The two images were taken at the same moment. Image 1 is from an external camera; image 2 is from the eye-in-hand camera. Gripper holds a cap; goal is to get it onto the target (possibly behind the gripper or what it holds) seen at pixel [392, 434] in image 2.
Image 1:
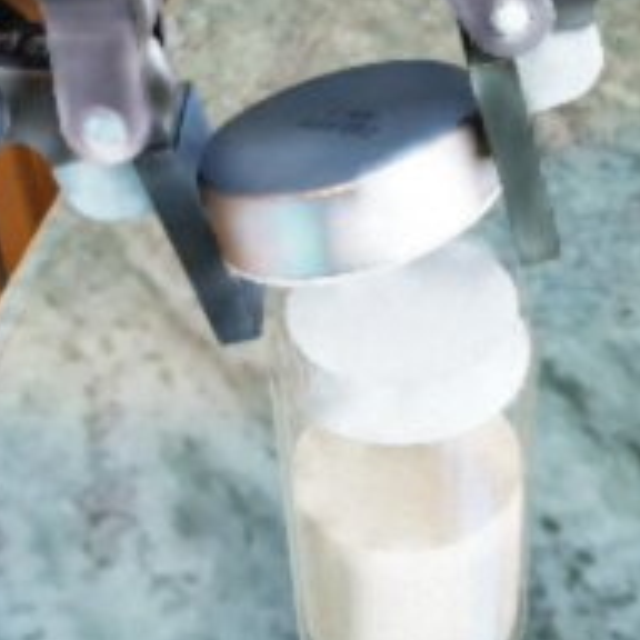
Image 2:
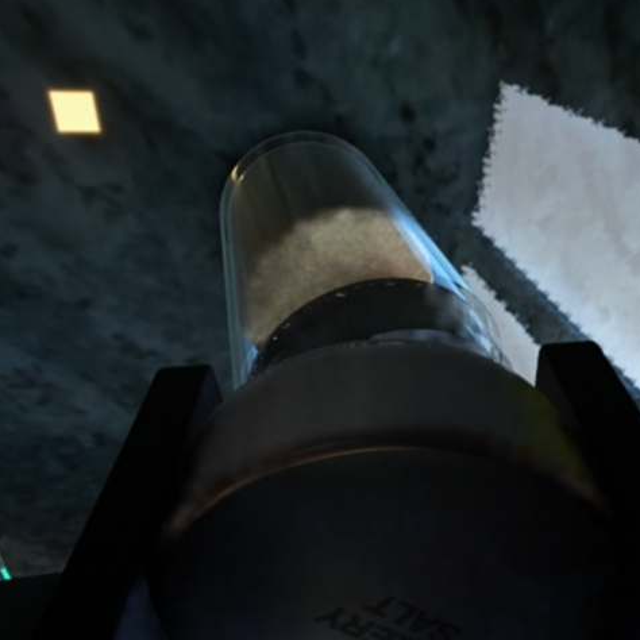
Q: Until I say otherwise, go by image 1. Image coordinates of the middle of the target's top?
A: (402, 297)
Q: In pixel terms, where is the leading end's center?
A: (361, 203)
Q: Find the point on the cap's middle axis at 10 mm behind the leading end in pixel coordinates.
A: (344, 147)
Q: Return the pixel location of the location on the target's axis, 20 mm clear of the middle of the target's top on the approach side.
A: (398, 194)
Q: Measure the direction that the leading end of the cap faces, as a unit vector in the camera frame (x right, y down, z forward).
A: [0.23, 0.87, 0.43]
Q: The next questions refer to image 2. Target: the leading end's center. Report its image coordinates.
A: (380, 502)
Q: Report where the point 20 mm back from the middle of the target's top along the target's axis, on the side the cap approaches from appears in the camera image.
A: (442, 559)
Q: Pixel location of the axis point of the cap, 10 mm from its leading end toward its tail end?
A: (385, 580)
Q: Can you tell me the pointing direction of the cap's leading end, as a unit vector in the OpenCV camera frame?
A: [-0.02, -0.47, 0.88]
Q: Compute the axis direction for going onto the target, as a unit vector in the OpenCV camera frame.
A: [-0.25, -0.56, 0.79]
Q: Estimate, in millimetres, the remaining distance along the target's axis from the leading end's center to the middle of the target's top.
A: 14.4 mm
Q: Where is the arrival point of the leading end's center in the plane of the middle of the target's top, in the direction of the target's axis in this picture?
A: (352, 416)
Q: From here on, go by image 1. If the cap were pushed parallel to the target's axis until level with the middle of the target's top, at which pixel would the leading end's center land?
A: (366, 276)
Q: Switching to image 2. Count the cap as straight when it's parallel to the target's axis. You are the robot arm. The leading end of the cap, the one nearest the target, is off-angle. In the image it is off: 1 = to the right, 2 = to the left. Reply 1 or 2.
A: 1
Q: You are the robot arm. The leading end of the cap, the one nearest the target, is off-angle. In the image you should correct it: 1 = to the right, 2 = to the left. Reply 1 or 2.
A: 2
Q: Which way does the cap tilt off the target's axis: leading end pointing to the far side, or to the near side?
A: Far side
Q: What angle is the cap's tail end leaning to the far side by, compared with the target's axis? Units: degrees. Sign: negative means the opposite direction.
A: -11
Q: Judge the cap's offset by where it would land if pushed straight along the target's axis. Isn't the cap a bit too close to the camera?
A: Yes
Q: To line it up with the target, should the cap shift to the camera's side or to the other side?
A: the other side
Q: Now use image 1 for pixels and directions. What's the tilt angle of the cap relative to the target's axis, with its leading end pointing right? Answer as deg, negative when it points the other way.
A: 13
